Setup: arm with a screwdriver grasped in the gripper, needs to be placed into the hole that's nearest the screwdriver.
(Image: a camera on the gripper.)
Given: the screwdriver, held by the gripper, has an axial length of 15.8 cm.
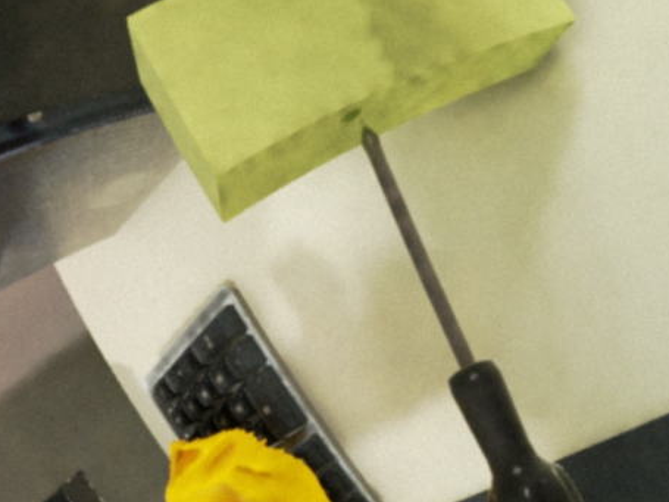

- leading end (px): [360, 117]
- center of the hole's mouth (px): [351, 115]
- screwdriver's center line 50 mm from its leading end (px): [442, 308]
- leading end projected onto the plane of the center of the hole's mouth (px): [356, 112]
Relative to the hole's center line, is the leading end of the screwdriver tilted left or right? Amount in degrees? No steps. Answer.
right, 10°
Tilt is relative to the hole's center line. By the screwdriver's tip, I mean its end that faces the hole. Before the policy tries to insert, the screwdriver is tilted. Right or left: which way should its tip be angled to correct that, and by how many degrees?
Left, 10 degrees
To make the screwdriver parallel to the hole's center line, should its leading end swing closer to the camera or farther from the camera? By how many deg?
closer, 8°
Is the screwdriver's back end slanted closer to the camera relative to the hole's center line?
yes
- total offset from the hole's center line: 1.6 mm
